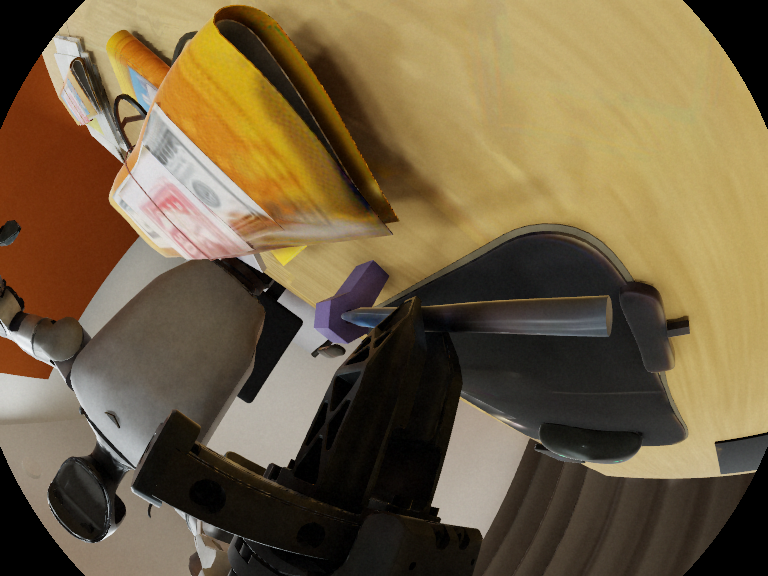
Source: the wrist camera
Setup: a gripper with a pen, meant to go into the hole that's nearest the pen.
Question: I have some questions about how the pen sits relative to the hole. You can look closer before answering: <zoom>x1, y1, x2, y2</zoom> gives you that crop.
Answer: <zoom>290, 270, 390, 370</zoom>
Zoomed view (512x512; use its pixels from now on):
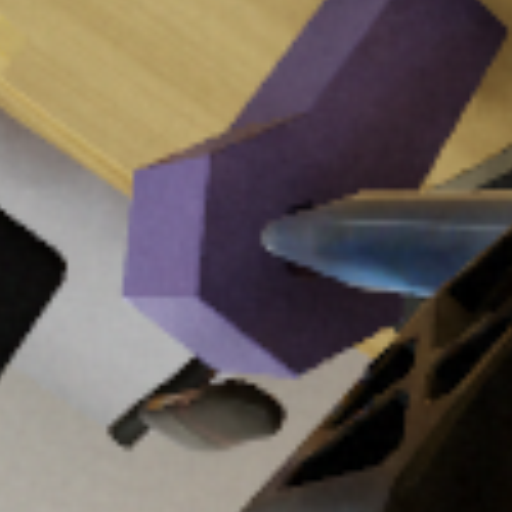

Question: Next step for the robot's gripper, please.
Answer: Tilt the pen's tail end 3 deg toward the top of the picture, pivoting on its leading end. Move the pen 1 mm toward the bottom of the picture and 5 mm away from the viewer. Then guide it straight in.
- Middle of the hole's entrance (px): x=308, y=240
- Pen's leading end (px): x=277, y=237
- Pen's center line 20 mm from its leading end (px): x=361, y=238
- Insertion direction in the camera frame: [-0.58, 0.12, 0.81]
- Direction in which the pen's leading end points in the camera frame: [-0.55, 0.08, 0.83]
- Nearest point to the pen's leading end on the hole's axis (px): x=315, y=240
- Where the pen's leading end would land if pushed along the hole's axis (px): x=271, y=237
